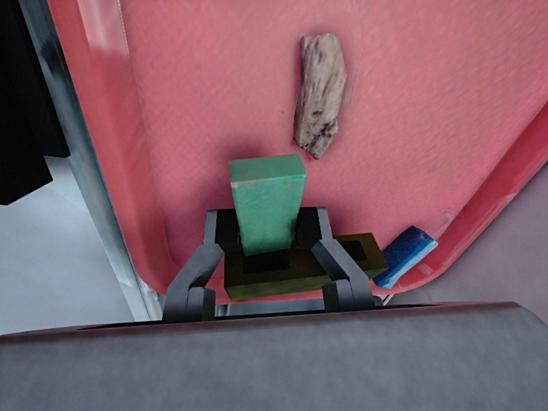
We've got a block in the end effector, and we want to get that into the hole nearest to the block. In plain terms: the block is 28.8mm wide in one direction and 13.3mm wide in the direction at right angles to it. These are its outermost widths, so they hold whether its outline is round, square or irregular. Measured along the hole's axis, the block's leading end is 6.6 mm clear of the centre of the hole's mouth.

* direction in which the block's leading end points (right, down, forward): [-0.04, 0.62, 0.78]
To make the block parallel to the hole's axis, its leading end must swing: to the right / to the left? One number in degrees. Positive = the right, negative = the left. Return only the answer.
-1
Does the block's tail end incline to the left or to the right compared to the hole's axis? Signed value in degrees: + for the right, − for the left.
-1
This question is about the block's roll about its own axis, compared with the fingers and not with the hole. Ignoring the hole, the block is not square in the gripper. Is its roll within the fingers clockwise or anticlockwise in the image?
Anticlockwise
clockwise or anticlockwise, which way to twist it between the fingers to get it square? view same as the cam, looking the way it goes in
clockwise
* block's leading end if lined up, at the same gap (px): [265, 255]
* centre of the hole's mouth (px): [265, 259]
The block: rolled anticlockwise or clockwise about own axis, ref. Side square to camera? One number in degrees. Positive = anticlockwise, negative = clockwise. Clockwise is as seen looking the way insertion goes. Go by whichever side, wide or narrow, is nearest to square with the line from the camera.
11
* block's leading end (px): [266, 243]
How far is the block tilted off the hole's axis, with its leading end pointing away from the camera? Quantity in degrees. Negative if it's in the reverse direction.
-1
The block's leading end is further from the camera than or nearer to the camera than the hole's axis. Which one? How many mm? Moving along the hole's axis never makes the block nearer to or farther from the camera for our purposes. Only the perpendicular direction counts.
further, 8.4 mm
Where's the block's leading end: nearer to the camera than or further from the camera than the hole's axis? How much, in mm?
further, 8.4 mm
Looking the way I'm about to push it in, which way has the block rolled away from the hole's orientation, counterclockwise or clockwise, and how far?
Counterclockwise, 4°.
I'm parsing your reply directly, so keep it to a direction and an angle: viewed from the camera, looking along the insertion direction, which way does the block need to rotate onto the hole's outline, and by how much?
clockwise 4°
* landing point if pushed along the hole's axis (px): [265, 247]
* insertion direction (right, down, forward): [-0.06, 0.60, 0.80]
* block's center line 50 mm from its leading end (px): [267, 188]
